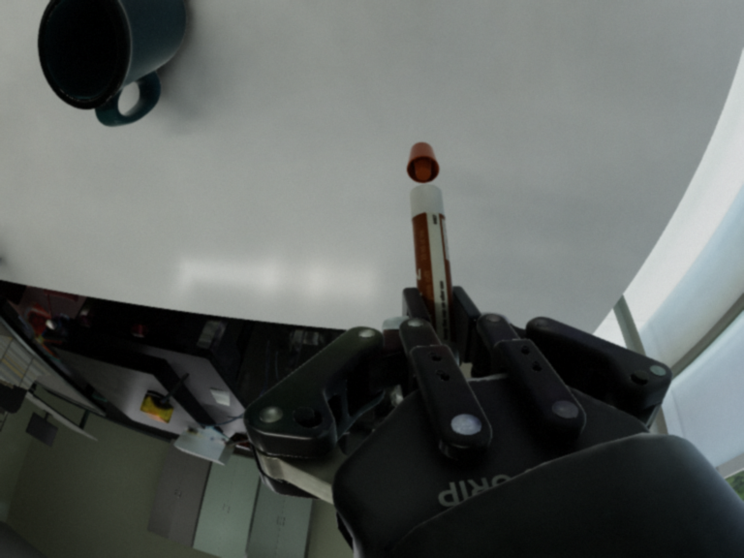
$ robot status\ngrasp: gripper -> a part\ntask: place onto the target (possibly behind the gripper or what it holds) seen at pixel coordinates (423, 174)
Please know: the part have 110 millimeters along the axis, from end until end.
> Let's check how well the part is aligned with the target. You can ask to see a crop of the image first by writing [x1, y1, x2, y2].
[390, 150, 490, 250]
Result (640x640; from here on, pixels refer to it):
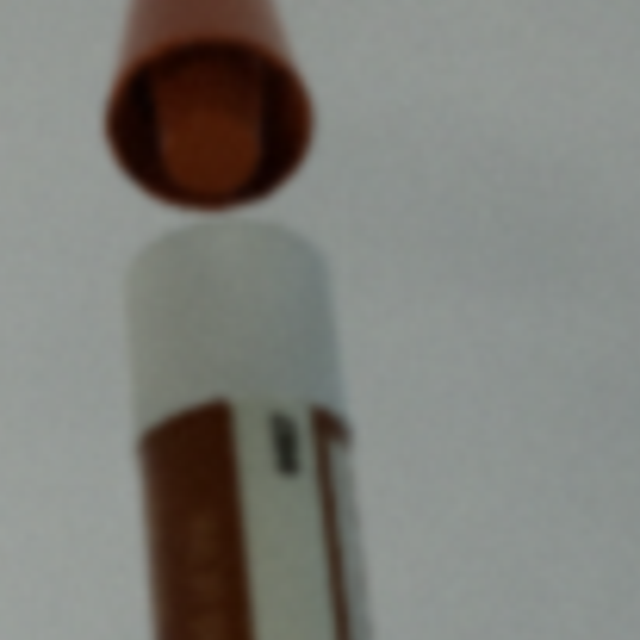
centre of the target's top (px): [211, 155]
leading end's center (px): [225, 274]
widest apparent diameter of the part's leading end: 213 px
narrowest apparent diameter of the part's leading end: 114 px
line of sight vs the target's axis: 30°
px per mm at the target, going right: 11.3
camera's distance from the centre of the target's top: 20.3 cm
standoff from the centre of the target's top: 17 mm
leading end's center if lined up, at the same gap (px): [217, 258]
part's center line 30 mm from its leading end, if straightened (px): [236, 499]
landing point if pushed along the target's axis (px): [218, 171]
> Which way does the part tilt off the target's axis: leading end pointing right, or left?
left
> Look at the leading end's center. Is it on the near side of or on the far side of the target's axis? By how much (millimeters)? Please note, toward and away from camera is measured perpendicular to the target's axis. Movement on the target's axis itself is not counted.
far side, 2 mm
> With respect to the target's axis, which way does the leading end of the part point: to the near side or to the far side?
near side
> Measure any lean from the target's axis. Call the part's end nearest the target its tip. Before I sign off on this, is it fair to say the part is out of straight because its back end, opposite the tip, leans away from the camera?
Yes
